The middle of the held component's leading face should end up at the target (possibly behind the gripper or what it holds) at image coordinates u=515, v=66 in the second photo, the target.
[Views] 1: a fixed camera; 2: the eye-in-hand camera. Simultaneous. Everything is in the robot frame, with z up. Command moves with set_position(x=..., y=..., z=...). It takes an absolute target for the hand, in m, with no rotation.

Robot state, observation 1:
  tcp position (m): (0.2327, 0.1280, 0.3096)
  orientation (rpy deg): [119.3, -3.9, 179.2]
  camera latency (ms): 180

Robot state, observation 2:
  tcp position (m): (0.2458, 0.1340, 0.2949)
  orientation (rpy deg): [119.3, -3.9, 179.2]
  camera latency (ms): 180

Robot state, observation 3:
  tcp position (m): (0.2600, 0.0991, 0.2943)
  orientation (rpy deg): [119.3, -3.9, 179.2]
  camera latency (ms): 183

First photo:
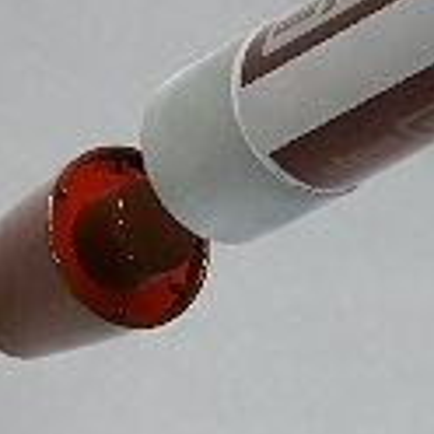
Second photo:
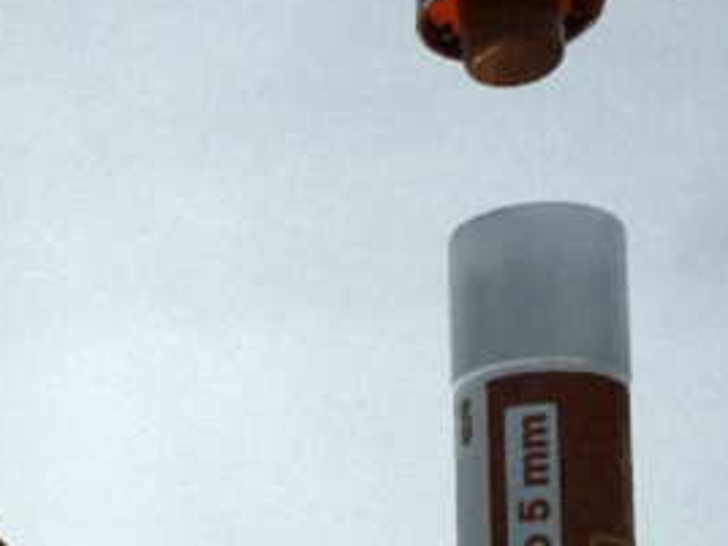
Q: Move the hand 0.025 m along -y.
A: set_position(x=0.2600, y=0.0741, z=0.2943)
